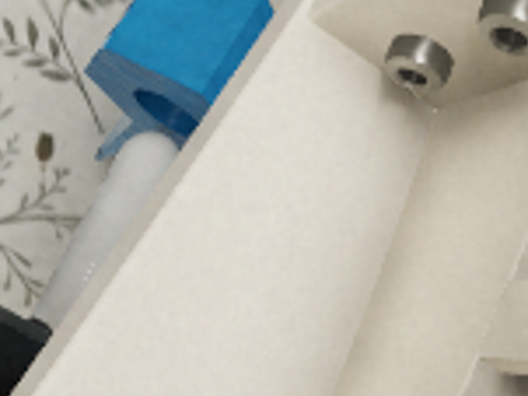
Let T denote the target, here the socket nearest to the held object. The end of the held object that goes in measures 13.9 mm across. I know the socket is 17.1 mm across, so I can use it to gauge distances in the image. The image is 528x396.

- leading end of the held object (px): x=163, y=136
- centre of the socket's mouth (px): x=168, y=113
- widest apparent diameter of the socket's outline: 81 px
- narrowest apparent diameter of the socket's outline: 24 px
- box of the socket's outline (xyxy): [133, 89, 202, 138]
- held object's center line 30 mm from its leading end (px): x=98, y=261
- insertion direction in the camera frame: [0.53, -0.81, 0.26]
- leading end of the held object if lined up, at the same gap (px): x=155, y=133
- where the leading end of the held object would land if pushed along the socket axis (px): x=176, y=116
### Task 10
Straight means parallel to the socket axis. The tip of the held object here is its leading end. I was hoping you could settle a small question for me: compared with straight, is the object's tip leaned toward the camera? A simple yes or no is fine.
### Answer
No
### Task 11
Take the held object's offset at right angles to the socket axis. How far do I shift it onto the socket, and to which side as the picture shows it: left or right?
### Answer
1.7 mm to the left
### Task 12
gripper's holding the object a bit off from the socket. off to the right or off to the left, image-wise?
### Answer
to the right
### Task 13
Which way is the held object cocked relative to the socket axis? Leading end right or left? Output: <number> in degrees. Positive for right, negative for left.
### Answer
-5
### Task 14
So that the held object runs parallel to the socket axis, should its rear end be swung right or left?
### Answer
left
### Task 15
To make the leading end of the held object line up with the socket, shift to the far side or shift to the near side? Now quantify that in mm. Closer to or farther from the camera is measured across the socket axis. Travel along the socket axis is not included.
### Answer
Unclear from this view: probably between 5.0 mm to the near side and 6.0 mm to the far side. A closer look or another angle would help.
